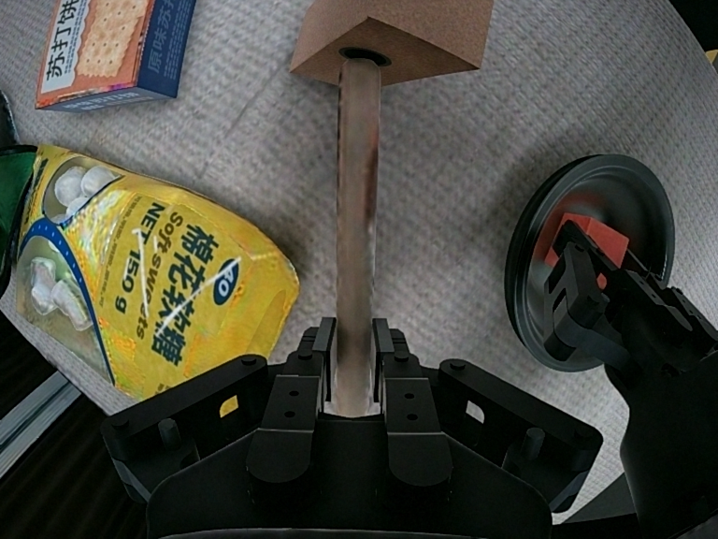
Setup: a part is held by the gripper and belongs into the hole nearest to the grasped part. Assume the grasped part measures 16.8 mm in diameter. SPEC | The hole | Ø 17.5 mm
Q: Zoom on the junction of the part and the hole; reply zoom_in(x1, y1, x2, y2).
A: zoom_in(260, 10, 450, 200)
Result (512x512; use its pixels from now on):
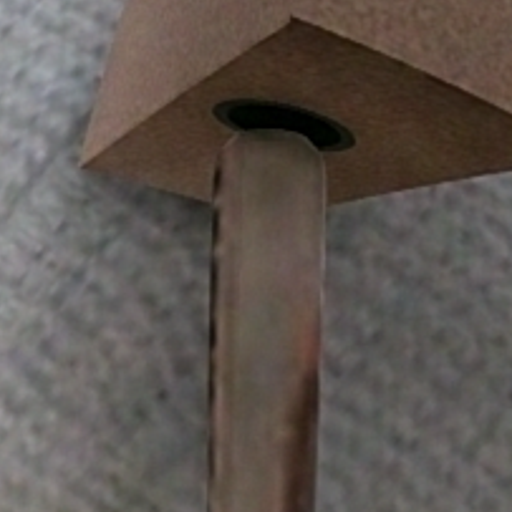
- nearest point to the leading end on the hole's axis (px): (280, 140)
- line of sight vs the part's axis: 72°
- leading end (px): (270, 140)
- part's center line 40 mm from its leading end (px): (263, 397)
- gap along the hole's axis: 2 mm
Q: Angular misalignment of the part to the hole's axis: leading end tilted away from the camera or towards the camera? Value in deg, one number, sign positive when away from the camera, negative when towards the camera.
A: +2
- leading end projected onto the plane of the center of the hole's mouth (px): (273, 126)
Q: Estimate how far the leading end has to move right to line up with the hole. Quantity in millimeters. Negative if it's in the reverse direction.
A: +1
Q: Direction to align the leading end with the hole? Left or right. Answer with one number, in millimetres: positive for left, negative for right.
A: -1
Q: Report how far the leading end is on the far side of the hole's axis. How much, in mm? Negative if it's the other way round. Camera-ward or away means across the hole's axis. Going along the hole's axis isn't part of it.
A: +1
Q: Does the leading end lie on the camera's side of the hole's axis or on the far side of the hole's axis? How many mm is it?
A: far side, 1 mm
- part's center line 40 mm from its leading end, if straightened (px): (208, 390)
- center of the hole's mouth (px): (283, 126)
